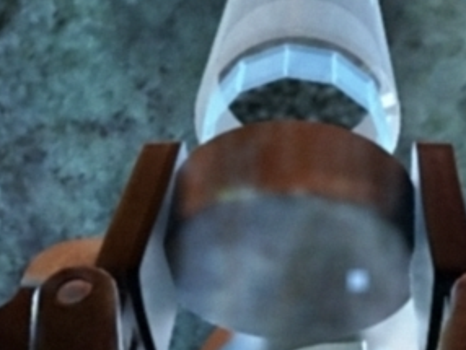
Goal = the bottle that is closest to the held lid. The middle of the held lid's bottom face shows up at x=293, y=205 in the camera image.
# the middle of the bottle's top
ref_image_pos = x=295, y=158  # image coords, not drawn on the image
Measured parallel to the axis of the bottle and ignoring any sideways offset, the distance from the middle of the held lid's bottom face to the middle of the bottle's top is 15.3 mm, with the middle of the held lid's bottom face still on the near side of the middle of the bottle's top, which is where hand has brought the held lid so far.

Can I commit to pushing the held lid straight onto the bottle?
Not yet. Tilt the held lid's tail end 17 degrees toward the viewer, pivoting on its leading end. Then guide it straight on.
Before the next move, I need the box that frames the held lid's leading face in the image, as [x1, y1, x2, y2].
[171, 117, 416, 273]
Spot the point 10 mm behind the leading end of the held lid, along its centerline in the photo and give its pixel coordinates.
x=291, y=251
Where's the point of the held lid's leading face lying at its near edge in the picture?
x=297, y=117
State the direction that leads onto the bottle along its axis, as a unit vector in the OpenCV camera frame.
[-0.02, -0.56, 0.83]
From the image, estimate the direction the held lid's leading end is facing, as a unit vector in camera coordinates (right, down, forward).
[0.00, -0.78, 0.63]
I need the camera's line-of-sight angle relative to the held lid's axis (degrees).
51
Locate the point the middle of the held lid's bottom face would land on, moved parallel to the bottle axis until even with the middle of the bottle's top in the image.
x=295, y=160
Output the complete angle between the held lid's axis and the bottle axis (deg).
17
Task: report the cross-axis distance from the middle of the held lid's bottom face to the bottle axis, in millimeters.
0.4
